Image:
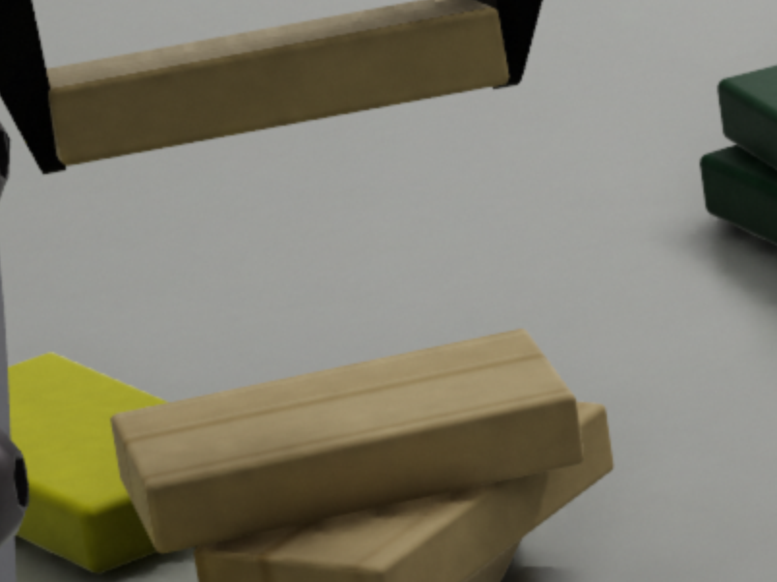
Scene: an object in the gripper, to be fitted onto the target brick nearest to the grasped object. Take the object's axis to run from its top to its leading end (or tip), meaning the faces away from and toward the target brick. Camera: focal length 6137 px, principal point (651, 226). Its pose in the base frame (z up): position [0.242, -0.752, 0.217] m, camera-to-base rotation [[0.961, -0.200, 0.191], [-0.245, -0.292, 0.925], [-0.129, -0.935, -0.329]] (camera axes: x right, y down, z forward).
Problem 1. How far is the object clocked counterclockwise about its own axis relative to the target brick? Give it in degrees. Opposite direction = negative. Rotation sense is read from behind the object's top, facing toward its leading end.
-2
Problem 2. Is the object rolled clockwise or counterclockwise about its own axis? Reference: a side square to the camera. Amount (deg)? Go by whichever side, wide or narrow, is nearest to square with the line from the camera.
Counterclockwise, 6°
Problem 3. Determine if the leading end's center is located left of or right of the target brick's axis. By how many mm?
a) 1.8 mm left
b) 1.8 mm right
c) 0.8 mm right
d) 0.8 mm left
a
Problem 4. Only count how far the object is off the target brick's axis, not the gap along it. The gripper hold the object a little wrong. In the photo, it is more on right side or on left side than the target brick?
Left side
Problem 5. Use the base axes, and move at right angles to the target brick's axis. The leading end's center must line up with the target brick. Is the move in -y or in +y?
+y
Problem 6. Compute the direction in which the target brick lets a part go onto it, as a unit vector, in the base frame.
[0.00, 0.00, -1.00]
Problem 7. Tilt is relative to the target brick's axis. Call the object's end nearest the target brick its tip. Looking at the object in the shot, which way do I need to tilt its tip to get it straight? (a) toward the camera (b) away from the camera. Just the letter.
b
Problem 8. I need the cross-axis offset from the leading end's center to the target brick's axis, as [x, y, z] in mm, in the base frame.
[2.7, 6.1, 0.0]
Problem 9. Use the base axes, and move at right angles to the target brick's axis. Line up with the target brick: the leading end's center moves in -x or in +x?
+x
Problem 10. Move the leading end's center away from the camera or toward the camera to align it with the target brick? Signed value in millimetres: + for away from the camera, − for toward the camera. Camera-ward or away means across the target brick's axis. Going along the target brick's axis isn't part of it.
+6.4
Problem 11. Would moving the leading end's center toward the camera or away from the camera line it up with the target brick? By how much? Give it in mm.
Away, 6.4 mm
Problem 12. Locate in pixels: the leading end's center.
(274, 115)
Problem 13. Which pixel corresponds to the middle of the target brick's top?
(340, 403)
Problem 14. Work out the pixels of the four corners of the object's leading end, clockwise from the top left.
(42, 146), (475, 66), (511, 84), (63, 167)
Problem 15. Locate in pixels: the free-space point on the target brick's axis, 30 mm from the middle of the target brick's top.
(291, 93)
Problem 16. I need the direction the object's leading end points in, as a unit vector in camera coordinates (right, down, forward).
[0.16, 0.98, 0.13]
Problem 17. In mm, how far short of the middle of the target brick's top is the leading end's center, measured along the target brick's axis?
30.2 mm
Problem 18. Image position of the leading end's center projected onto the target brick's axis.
(291, 91)
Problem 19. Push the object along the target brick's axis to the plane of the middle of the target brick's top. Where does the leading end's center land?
(324, 431)
